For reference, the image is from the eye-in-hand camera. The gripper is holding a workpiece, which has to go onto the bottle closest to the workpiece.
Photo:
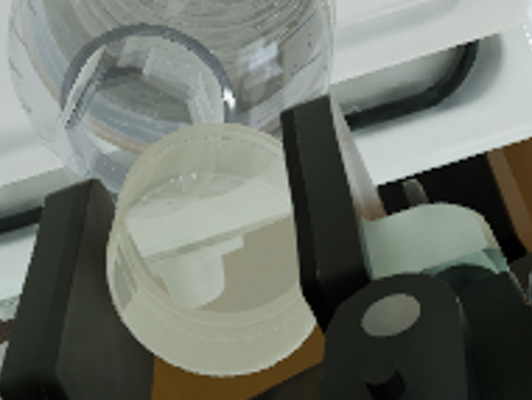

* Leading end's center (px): (221, 223)
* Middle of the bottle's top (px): (137, 139)
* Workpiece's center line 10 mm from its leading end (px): (217, 262)
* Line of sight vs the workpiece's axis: 27 degrees
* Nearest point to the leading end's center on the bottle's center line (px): (117, 209)
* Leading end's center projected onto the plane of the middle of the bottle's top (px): (229, 151)
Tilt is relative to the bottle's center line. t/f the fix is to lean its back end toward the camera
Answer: false
